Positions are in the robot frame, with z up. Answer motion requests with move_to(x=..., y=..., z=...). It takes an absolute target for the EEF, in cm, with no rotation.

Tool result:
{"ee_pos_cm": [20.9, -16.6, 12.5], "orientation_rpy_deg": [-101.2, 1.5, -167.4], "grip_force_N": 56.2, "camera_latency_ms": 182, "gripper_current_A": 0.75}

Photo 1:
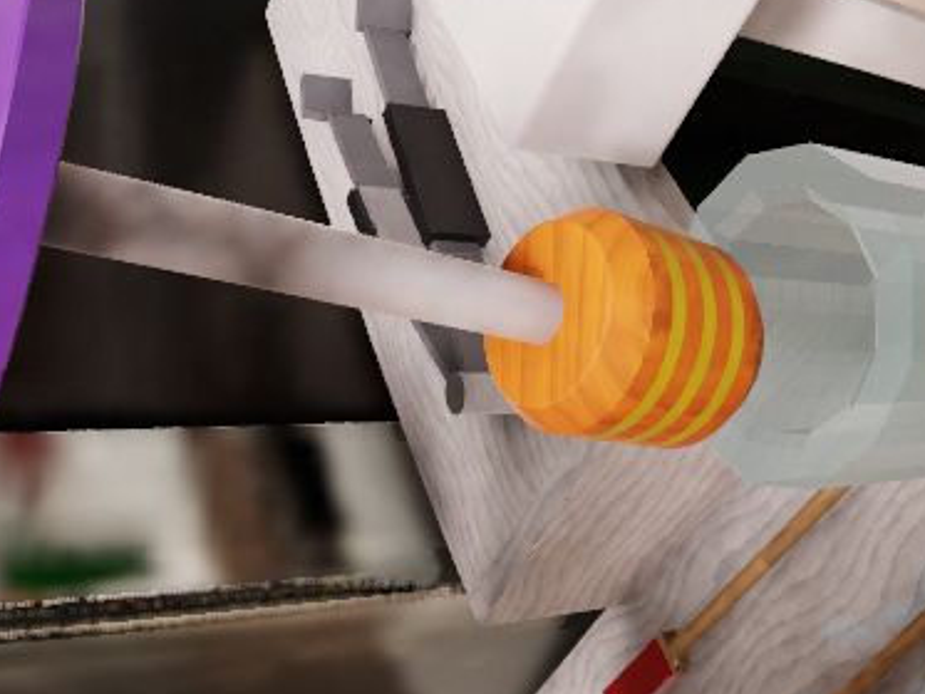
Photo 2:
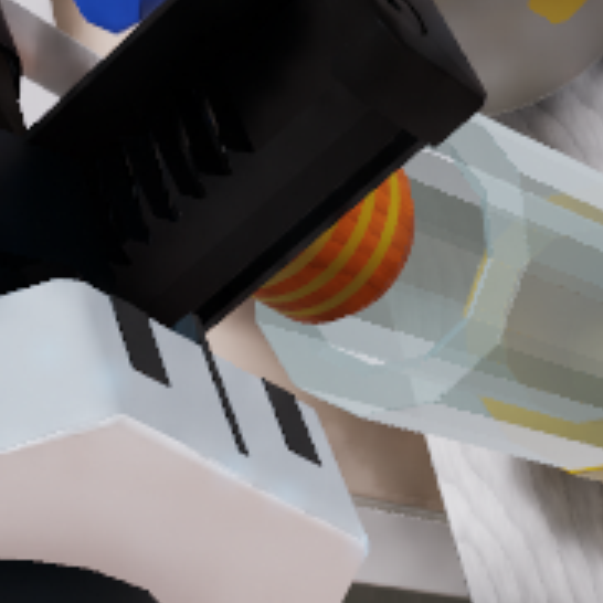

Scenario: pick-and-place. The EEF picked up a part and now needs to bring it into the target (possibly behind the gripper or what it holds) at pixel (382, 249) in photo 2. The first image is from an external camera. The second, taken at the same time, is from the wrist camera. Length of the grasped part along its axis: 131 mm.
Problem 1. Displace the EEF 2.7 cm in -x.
move_to(x=18.2, y=-16.6, z=12.5)
